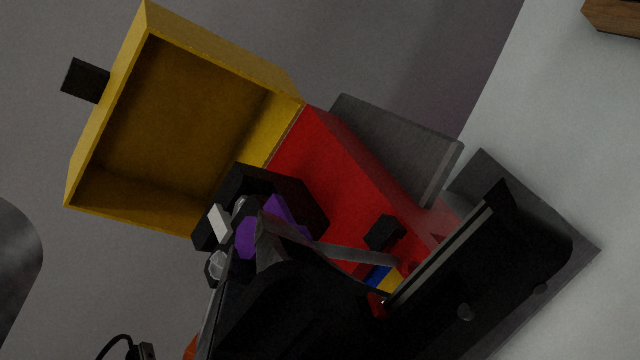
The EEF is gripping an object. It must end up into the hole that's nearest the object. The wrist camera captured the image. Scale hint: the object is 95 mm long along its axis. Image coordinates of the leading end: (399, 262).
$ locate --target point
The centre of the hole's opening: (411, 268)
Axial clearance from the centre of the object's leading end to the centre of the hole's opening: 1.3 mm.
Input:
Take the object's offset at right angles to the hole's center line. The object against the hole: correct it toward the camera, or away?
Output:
toward the camera
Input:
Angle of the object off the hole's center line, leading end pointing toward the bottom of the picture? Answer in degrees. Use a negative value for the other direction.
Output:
0
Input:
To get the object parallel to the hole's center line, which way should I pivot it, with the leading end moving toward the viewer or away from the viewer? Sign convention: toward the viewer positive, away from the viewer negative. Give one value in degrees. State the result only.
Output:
1
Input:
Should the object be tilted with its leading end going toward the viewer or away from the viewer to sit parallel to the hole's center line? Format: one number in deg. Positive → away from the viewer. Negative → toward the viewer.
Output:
-1
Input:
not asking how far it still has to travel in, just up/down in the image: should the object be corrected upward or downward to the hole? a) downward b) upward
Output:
a
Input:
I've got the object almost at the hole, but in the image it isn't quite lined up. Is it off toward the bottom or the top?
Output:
top
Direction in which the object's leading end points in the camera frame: [0.71, 0.21, 0.68]
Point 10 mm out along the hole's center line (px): (398, 266)
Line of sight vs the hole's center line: 36°
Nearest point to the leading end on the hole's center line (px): (409, 268)
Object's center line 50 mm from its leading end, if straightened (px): (329, 251)
